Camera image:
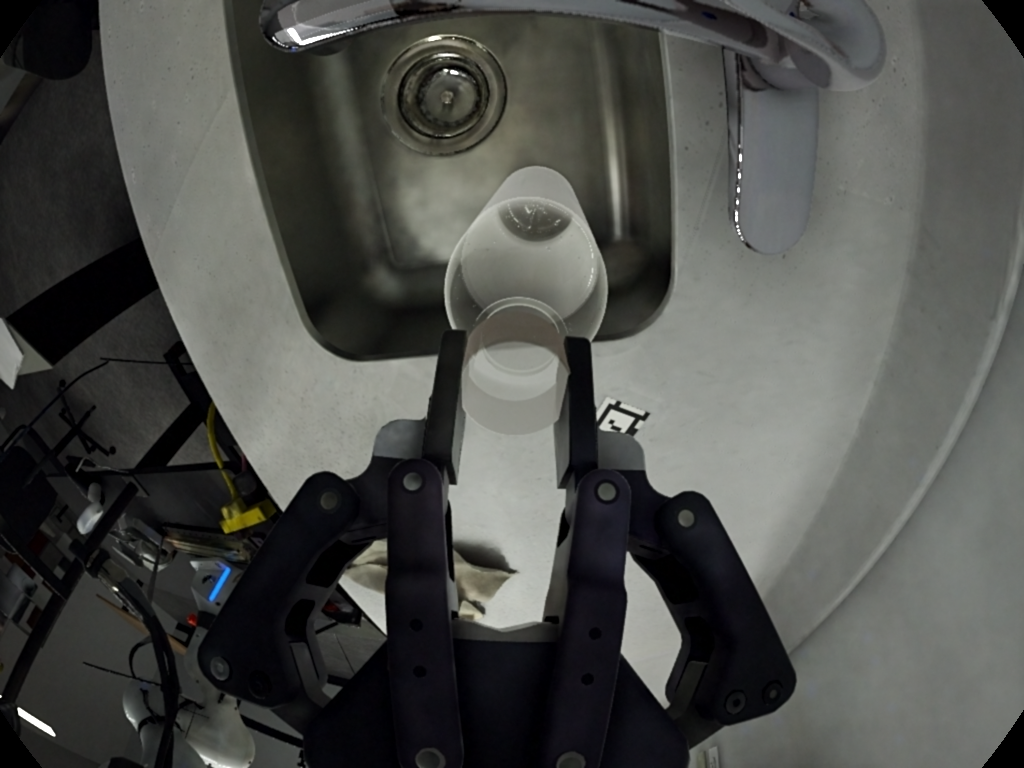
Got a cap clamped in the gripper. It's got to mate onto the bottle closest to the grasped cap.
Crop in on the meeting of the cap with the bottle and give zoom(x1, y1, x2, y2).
zoom(410, 210, 650, 450)
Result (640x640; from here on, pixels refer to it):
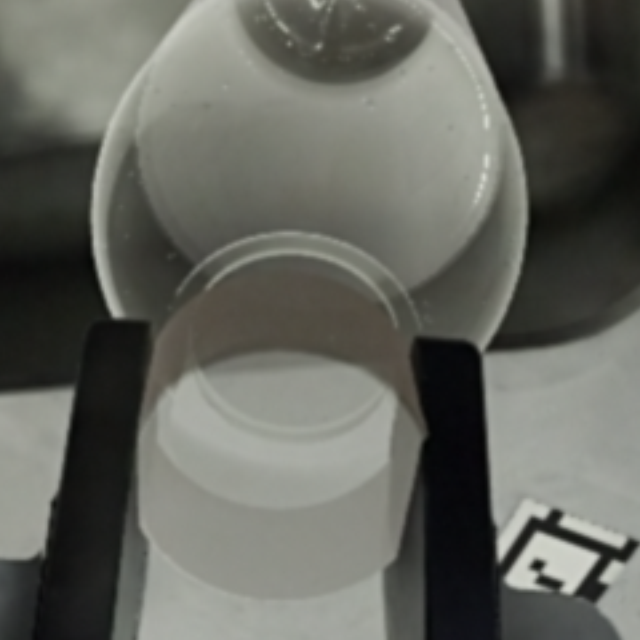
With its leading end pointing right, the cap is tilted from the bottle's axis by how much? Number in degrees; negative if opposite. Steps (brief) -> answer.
Leading end at (280, 396)
10 mm back along its center line: (280, 444)
If it were straight, that would be at (273, 447)
The difference has a component of 6.8 px right
At about 9.91 px/mm, that's 6.8 / 9.91 = 0.7 mm
Its back end leans asin(0.7 / 10) = 4° that way, so its leading end points left
=> -4
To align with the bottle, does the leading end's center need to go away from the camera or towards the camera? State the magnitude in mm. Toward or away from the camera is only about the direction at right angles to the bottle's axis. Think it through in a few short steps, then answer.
Leading end at (280, 396), bottle at (291, 360)
Gap along the axis ≈ 18.4 mm
Pushed straight on, it lands at (290, 319)
Its miss has a component of 40.9 px towards the camera
Scale that way ≈ 7.08 px/mm
Offset = 40.9 / 7.08 = 5.8 mm
=> away, 5.8 mm
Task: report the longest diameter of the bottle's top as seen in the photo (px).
263 px
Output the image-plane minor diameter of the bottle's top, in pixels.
229 px
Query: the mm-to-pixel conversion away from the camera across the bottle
6.9
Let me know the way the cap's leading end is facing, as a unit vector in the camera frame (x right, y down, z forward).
[0.00, -0.53, 0.85]
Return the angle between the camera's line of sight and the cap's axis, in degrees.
29°
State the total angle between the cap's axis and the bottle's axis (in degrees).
5°
